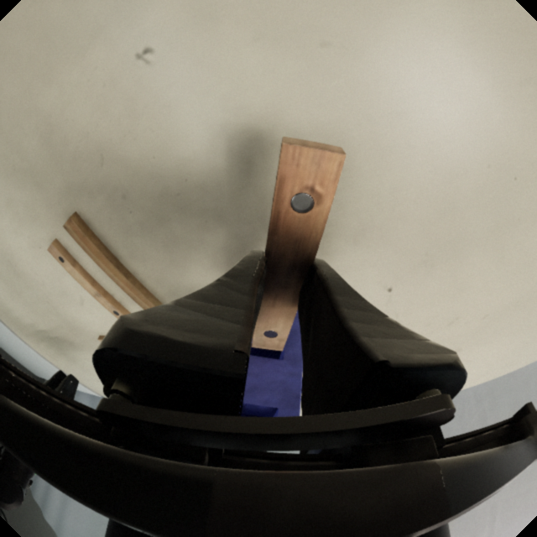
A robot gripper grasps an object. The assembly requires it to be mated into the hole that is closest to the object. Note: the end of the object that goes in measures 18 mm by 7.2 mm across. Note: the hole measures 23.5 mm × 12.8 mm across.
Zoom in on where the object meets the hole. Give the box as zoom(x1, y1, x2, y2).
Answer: zoom(210, 260, 340, 390)
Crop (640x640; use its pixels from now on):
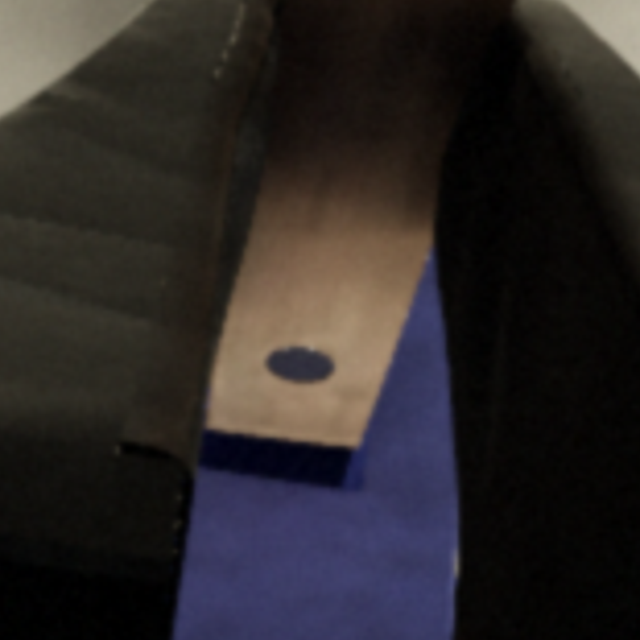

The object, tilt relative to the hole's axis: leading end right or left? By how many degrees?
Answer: 0.3 deg left

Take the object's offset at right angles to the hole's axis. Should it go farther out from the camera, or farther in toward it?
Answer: Farther in toward the camera, 2.0 mm.

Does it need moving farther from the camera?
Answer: No.

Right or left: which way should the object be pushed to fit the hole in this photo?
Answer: It should be pushed to the left.

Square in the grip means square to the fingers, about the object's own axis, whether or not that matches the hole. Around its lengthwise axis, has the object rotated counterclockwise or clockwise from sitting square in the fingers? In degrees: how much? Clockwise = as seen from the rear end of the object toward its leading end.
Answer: 0.1 deg clockwise

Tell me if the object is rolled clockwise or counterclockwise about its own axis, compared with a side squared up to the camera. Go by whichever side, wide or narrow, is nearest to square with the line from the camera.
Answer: Counterclockwise

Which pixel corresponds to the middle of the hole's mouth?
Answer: [266, 428]

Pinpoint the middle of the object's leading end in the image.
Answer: [284, 412]

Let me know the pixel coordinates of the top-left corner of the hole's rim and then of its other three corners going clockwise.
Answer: [175, 366], [371, 397], [362, 492], [156, 460]

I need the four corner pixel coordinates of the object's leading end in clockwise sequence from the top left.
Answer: [211, 376], [361, 395], [358, 449], [203, 429]

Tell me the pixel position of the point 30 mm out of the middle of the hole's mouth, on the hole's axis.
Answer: [297, 282]

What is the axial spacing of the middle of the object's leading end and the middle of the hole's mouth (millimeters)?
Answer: 1.0

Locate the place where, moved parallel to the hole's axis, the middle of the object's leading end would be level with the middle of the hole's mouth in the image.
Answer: [283, 417]
